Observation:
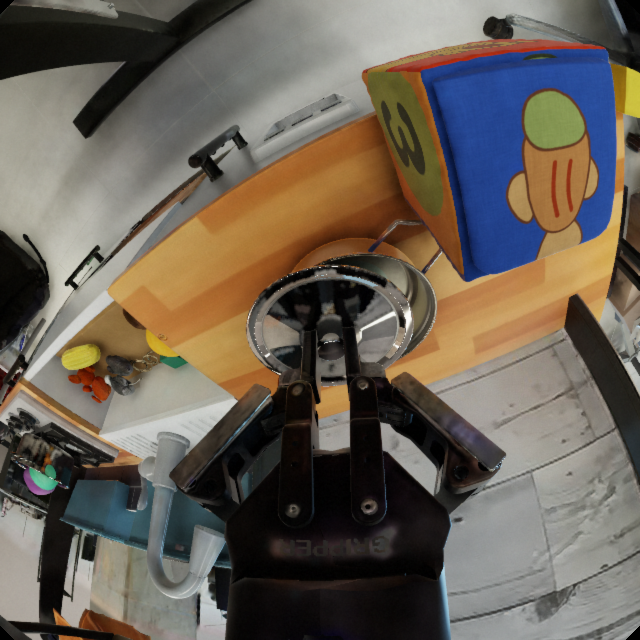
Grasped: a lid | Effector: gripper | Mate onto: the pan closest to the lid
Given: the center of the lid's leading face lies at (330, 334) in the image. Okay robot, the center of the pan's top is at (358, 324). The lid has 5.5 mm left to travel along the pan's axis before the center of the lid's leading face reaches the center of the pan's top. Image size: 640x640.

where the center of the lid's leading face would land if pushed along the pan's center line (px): (330, 327)

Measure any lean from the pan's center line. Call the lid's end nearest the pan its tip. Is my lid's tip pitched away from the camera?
Yes.

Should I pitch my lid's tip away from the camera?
No.
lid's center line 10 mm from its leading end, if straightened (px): (331, 347)
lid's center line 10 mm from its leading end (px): (331, 346)
